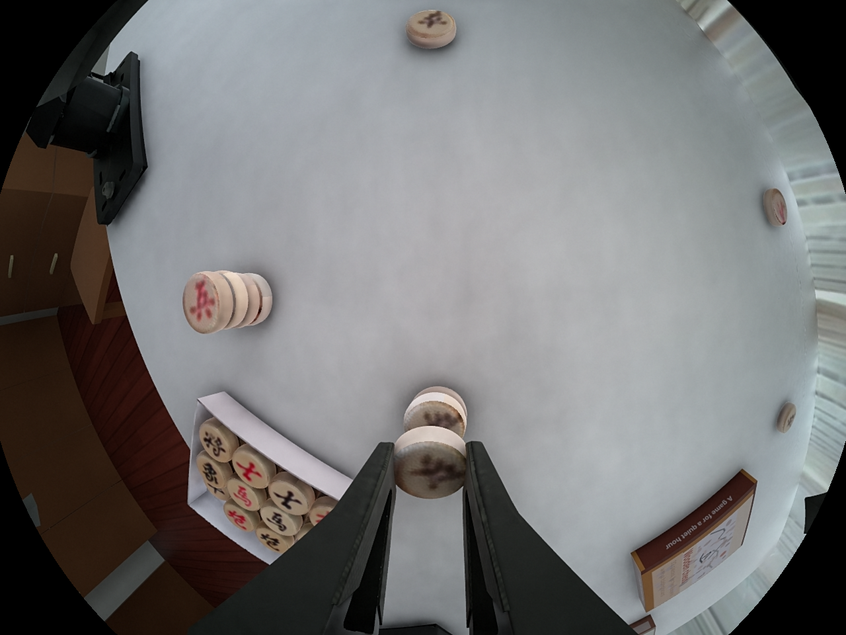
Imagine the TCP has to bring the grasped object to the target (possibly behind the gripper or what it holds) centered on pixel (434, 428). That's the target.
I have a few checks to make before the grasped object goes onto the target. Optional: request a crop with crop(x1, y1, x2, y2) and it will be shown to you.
crop(370, 390, 500, 520)
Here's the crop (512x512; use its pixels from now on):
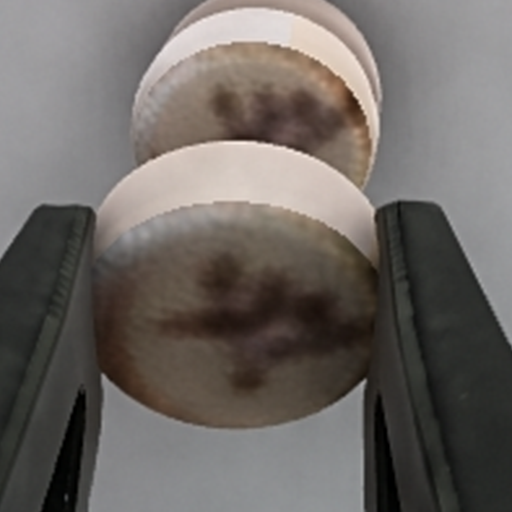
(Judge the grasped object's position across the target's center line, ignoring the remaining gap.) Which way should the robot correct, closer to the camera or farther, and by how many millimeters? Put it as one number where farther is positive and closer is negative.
+1.7 mm
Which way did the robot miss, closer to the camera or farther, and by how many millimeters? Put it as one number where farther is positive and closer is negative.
-1.7 mm
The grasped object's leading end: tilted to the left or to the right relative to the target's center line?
Left
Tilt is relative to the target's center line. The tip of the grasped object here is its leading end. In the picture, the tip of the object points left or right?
left
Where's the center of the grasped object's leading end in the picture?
(237, 256)
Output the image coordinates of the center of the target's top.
(251, 151)
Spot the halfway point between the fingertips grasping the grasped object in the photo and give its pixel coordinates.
(237, 245)
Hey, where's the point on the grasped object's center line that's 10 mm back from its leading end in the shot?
(233, 329)
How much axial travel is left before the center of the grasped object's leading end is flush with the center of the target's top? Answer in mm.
22.7 mm
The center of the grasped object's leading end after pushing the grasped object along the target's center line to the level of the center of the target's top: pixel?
(254, 138)
